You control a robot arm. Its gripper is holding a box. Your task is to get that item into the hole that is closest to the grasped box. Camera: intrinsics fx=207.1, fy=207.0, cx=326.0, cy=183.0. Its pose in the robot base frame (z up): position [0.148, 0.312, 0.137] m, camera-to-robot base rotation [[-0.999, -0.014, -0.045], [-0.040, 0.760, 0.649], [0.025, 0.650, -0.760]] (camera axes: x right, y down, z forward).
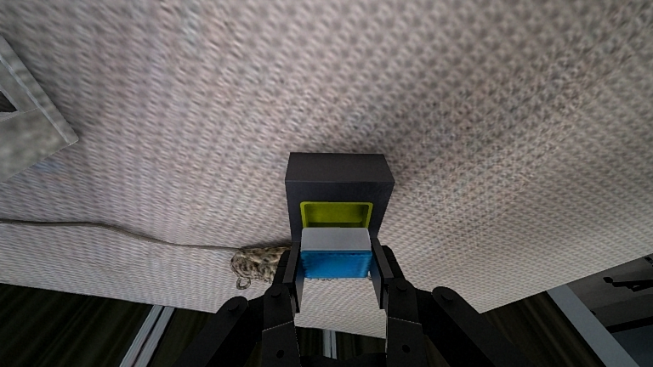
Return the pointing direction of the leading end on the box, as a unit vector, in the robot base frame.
[-0.01, 0.00, -1.00]

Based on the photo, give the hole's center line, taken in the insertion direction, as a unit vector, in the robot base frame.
[0.00, 0.00, -1.00]

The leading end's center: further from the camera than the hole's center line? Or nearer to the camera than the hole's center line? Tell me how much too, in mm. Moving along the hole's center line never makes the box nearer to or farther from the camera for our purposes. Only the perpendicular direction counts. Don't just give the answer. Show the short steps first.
Leading end at [334, 240], hole at [336, 219]
Gap along the axis ≈ 16.4 mm
Pushed straight in, it lands at [333, 222]
Its miss has a component of 2.4 px further from the camera
Scale that way ≈ 0.83 px/mm
Offset = 2.4 / 0.83 = 2.9 mm
Answer: 2.9 mm further

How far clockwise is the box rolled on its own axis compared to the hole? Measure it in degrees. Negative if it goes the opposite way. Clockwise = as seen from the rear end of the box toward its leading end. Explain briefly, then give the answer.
Across its leading end, its midline runs from [303, 240] to [365, 240]
Matched to the hole, that would run from [303, 240] to [365, 240]
So it's rolled about 0°
Answer: 0

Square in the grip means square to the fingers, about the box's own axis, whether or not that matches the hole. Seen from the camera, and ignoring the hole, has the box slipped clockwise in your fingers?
Yes

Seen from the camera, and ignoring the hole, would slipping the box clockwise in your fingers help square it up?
No
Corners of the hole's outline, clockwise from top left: [304, 203], [371, 204], [363, 233], [305, 233]
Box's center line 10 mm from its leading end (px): [335, 253]
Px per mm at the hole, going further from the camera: 0.8
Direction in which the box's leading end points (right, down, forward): [-0.02, -0.65, 0.76]
